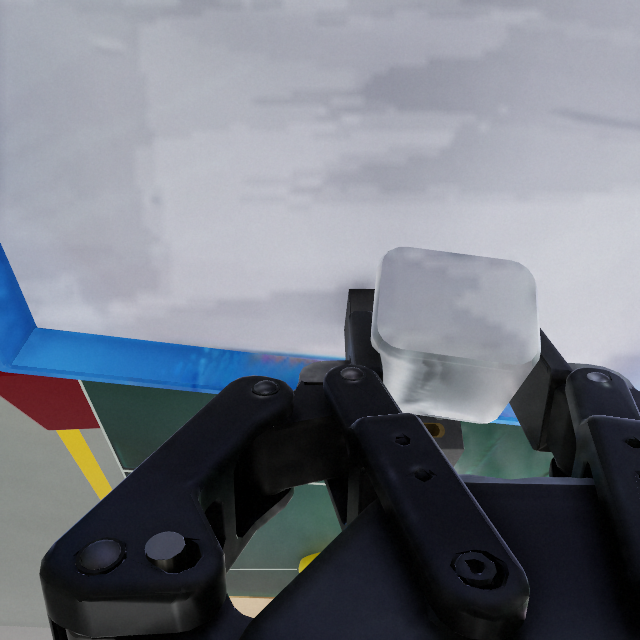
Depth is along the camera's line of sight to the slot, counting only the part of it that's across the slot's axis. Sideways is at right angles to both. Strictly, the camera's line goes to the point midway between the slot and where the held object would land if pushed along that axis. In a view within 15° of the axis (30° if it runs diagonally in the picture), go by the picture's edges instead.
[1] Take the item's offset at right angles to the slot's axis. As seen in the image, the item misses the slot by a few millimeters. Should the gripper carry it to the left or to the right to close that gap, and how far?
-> To the right, 0.7 mm

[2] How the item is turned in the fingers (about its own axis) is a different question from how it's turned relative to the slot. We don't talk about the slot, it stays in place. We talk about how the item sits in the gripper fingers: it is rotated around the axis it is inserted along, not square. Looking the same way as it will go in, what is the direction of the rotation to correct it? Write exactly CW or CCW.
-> CCW

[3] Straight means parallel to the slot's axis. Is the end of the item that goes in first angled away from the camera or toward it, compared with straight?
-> away

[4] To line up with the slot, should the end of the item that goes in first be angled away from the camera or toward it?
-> toward

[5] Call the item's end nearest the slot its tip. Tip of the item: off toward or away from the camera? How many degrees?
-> Away, 6°
